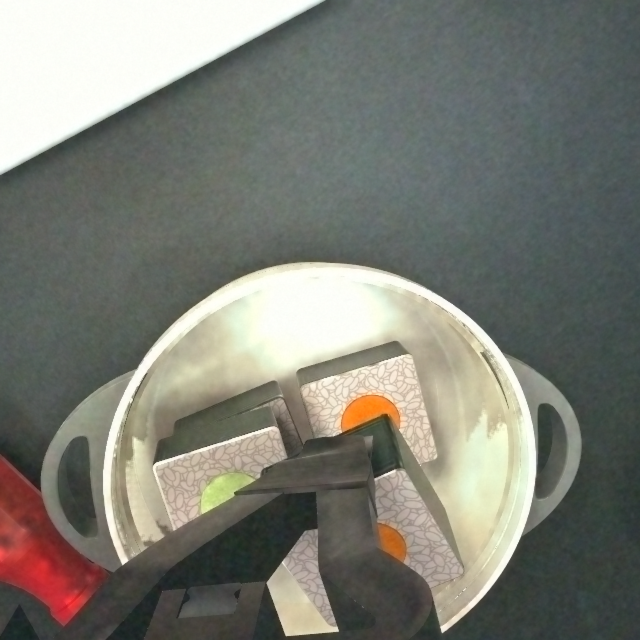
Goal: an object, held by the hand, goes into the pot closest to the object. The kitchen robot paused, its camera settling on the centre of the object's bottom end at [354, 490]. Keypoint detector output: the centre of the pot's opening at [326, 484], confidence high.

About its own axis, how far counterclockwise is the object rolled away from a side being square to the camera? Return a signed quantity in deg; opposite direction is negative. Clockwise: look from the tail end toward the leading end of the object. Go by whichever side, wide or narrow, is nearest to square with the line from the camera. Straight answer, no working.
19
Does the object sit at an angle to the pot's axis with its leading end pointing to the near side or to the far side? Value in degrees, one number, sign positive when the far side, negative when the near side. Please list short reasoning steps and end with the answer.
Leading end at [354, 490]
10 mm back along its center line: [358, 518]
If it were straight, that would be at [360, 508]
The difference has a component of 9.0 px to the far side
At about 3.79 px/mm, that's 9.0 / 3.79 = 2.4 mm
Its tail end leans asin(2.4 / 10) = 14° that way, so its leading end points to the near side
=> -14
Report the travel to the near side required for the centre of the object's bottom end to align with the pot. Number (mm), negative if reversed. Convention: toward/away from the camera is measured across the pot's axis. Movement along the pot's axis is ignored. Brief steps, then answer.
Leading end at [354, 490], pot at [326, 484]
Gap along the axis ≈ 9.7 mm
Pushed straight in, it lands at [348, 474]
Its miss has a component of 2.0 px to the near side
Scale that way ≈ 3.48 px/mm
Offset = 2.0 / 3.48 = 0.6 mm
=> -0.6
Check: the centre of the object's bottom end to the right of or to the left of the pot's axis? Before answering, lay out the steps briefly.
Leading end at [354, 490], pot at [326, 484]
Gap along the axis ≈ 9.7 mm
Pushed straight in, it lands at [348, 474]
Its miss has a component of 23.3 px right
Scale that way ≈ 3.77 px/mm
Offset = 23.3 / 3.77 = 6.2 mm
=> right
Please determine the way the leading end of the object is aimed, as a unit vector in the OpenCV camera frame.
[-0.06, -0.46, 0.89]
